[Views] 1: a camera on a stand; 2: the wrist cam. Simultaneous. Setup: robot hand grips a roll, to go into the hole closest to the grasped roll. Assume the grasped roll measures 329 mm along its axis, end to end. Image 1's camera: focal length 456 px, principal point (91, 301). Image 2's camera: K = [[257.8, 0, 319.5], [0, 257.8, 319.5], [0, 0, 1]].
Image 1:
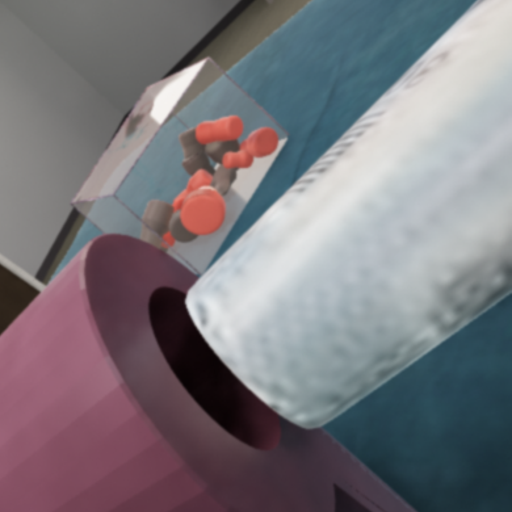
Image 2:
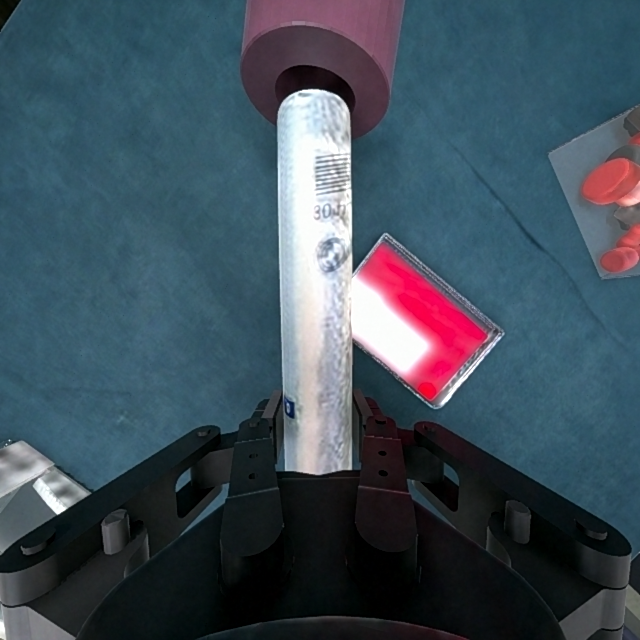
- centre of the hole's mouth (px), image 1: (215, 360)
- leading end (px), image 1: (245, 358)
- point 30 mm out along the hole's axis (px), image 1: (351, 261)
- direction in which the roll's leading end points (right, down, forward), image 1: [-0.64, 0.69, 0.34]
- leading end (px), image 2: (313, 114)
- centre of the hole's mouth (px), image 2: (315, 100)
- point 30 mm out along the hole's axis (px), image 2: (306, 166)
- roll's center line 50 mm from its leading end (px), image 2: (315, 220)
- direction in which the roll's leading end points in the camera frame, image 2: [-0.01, -1.00, -0.10]
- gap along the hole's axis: 4 mm
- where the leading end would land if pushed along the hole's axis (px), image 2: (314, 105)
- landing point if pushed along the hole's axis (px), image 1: (228, 370)
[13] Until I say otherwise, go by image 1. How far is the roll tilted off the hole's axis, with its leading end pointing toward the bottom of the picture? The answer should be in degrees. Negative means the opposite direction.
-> 6
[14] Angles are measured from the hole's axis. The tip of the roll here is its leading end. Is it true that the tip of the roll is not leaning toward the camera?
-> No
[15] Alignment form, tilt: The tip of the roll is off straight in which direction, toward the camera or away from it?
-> The tip is off straight by 7° toward the camera.
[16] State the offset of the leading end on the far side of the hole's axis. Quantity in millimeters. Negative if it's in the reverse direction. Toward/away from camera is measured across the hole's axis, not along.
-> 2
